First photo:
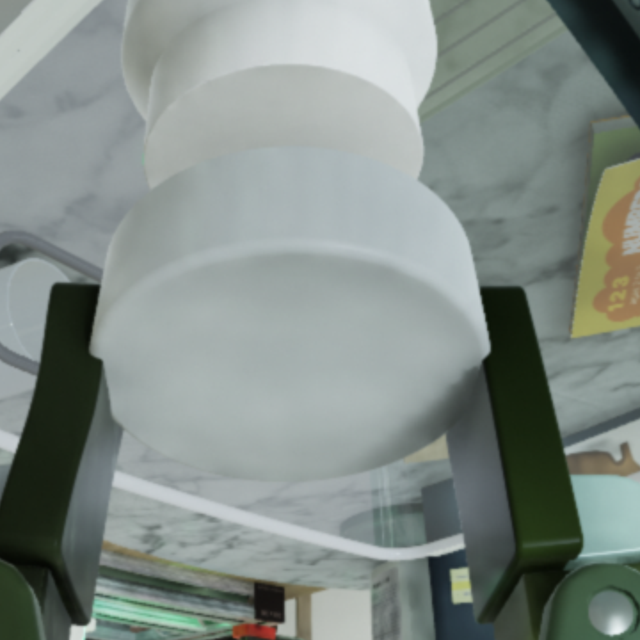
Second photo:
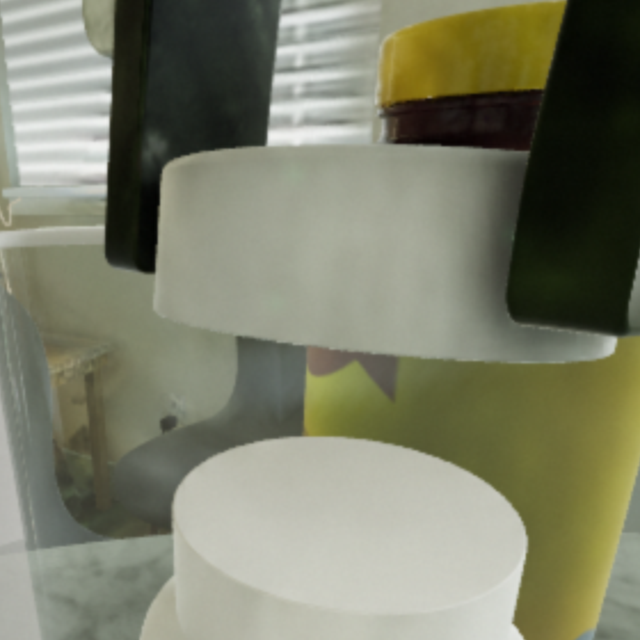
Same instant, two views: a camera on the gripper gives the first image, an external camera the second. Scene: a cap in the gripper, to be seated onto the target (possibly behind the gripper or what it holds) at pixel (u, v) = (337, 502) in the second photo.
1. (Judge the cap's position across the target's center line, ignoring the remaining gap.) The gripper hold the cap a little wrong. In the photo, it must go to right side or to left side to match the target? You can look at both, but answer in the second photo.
Left side
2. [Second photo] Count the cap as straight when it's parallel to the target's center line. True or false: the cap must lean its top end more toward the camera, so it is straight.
True
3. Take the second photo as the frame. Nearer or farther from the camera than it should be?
farther
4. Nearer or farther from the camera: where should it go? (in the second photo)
nearer
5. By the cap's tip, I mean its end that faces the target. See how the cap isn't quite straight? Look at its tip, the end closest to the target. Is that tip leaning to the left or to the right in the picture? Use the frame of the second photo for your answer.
Left
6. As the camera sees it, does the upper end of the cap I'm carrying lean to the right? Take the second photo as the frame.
Yes
